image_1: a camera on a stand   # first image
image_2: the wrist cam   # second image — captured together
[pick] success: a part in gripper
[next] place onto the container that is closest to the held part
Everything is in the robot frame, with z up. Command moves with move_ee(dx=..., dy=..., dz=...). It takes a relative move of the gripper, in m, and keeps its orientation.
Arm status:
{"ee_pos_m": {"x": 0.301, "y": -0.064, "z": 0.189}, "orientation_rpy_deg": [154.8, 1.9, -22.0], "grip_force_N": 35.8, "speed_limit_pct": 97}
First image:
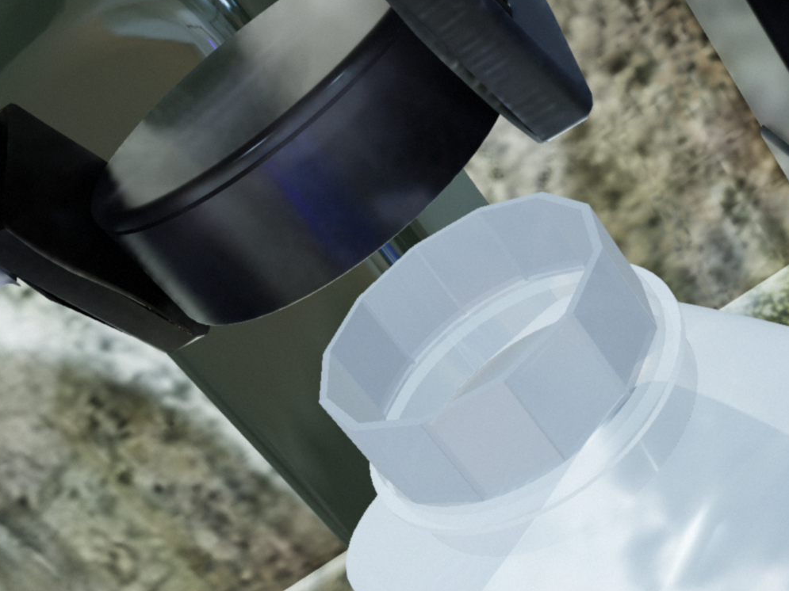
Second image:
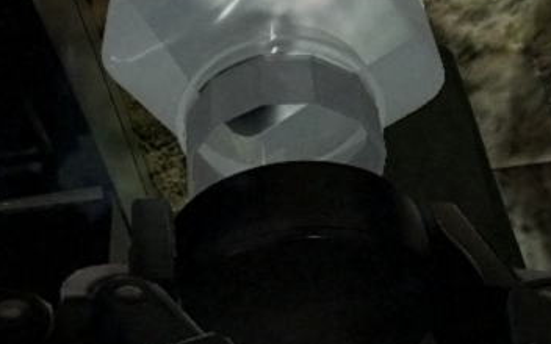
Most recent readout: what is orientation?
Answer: [154.8, 1.9, -22.0]
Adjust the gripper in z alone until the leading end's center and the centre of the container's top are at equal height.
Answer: move_ee(dx=0.000, dy=0.000, dz=-0.029)
